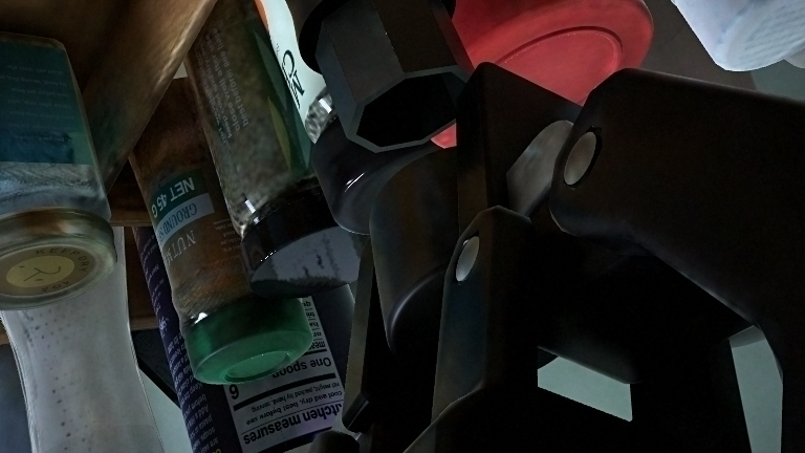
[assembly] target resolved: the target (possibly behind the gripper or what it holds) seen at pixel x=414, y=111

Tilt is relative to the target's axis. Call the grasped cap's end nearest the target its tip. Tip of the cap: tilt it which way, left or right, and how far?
5° to the left

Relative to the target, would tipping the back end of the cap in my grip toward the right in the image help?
Yes

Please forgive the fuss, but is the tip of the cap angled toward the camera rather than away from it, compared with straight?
No

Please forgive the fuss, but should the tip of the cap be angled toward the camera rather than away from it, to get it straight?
Yes

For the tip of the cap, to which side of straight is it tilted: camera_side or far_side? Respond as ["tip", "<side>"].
["tip", "far_side"]
